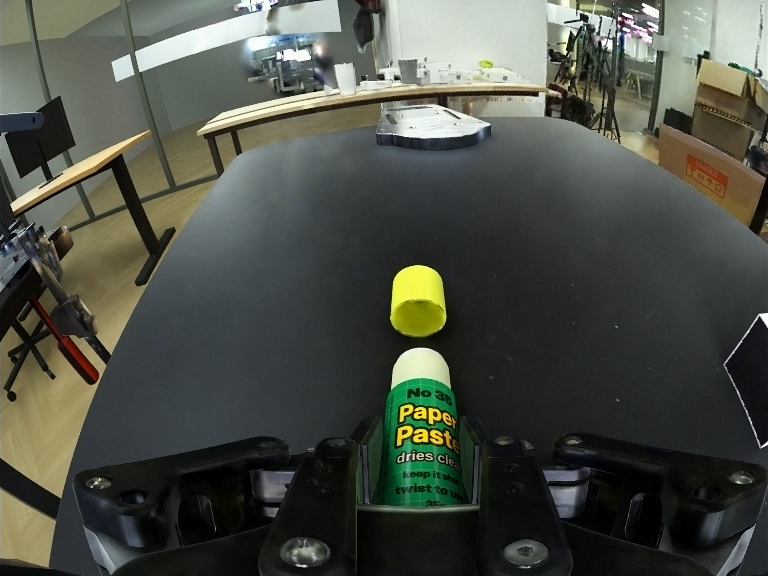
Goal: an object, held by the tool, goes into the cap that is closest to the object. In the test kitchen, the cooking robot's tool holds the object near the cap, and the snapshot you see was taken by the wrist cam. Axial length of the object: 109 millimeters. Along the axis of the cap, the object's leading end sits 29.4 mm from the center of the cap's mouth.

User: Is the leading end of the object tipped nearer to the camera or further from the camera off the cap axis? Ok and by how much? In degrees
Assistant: further, 13 degrees
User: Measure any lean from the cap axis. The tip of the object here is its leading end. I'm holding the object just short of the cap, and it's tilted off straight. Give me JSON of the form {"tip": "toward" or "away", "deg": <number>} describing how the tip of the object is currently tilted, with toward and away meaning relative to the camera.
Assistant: {"tip": "away", "deg": 13}
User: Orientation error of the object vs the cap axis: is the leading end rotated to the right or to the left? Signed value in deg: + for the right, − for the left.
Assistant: 0
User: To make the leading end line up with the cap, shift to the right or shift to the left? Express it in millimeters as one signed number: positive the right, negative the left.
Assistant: -0.9
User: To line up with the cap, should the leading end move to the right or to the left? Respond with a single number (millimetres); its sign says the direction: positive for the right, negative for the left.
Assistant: -0.9
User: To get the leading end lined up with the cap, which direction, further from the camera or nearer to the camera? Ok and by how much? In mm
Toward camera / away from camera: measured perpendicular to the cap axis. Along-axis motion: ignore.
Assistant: nearer, 3.6 mm
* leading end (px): x=420, y=366
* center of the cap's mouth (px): x=418, y=319
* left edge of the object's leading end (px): x=395, y=367
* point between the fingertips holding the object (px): x=420, y=440
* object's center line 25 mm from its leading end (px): x=420, y=403
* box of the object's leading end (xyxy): [395, 346, 446, 385]
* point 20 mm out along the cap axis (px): x=418, y=347
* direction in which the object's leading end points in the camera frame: [0.08, -0.46, 0.89]
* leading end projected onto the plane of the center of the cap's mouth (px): x=420, y=323
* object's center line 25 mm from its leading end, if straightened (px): x=421, y=411
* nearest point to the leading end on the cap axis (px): x=418, y=362
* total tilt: 13 degrees
